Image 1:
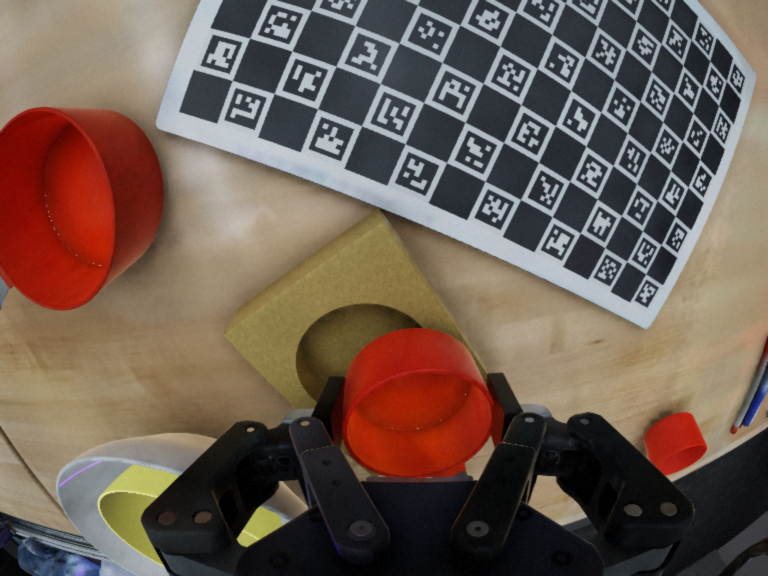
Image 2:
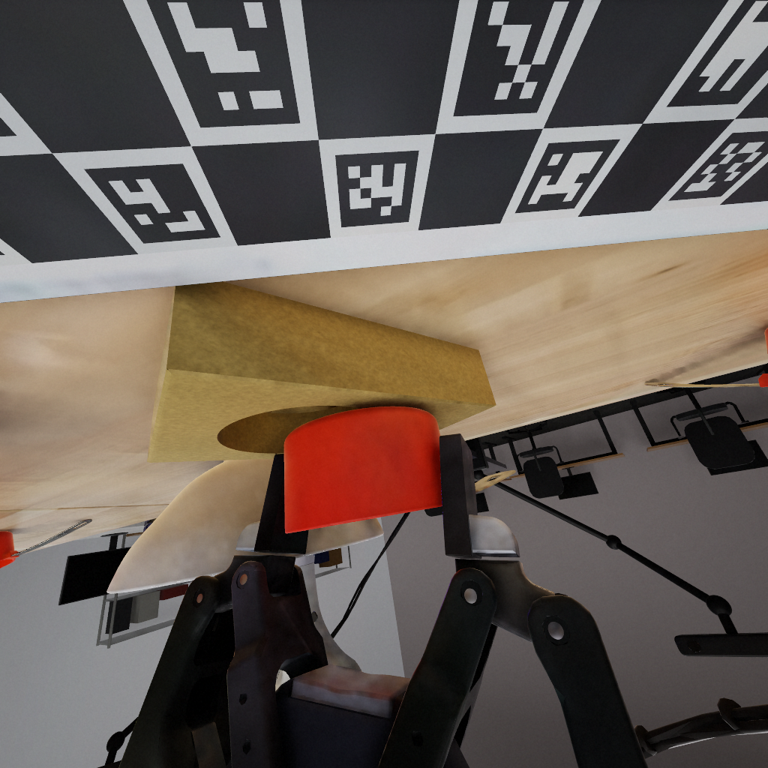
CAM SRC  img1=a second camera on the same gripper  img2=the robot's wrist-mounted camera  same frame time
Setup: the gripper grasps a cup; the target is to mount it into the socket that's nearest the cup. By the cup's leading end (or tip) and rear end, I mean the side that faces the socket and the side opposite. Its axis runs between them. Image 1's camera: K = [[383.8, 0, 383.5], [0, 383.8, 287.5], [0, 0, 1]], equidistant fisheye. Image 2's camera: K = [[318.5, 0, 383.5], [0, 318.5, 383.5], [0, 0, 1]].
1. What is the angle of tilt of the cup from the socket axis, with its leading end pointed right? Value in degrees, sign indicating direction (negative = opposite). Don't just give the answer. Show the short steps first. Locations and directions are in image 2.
Leading end at (361, 430)
30 mm back along its center line: (372, 507)
If it were straight, that would be at (372, 507)
The difference has a component of 0.2 px left
At about 2.66 px/mm, that's 0.2 / 2.66 = 0.1 mm
Its rear end leans asin(0.1 / 30) = 0° that way
=> 0
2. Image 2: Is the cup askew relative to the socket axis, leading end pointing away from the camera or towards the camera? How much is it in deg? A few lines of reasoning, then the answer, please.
If it were straight, the cup would be seen about 75° from end-on
It's seen about 75° from end-on
Its rear end leans 75 - 75 = 0°
=> 0°
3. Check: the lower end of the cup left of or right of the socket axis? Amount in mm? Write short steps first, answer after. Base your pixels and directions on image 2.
Leading end at (361, 430), socket at (305, 433)
Gap along the axis ≈ 2.0 mm
Pushed straight in, it lands at (361, 425)
Its miss has a component of 56.3 px right
Scale that way ≈ 2.47 px/mm
Offset = 56.3 / 2.47 = 22.8 mm
=> right, 22.8 mm
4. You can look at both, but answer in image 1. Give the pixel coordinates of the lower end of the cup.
(410, 382)
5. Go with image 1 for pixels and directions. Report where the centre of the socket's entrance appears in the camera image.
(365, 366)
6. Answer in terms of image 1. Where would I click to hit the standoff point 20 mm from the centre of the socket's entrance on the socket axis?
(366, 393)
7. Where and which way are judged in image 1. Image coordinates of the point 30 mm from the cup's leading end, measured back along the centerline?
(419, 426)
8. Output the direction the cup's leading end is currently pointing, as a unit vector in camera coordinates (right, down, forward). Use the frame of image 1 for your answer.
[-0.07, -0.40, 0.91]
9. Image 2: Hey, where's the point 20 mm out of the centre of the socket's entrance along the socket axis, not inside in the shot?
(309, 484)
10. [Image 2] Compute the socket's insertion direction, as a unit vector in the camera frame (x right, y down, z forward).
[-0.16, -0.91, 0.38]
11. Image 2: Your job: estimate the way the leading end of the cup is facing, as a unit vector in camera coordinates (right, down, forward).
[-0.16, -0.91, 0.38]
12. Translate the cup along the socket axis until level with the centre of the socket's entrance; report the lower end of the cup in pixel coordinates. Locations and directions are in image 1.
(410, 379)
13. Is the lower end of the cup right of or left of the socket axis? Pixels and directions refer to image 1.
right
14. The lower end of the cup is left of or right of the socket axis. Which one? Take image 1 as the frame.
right
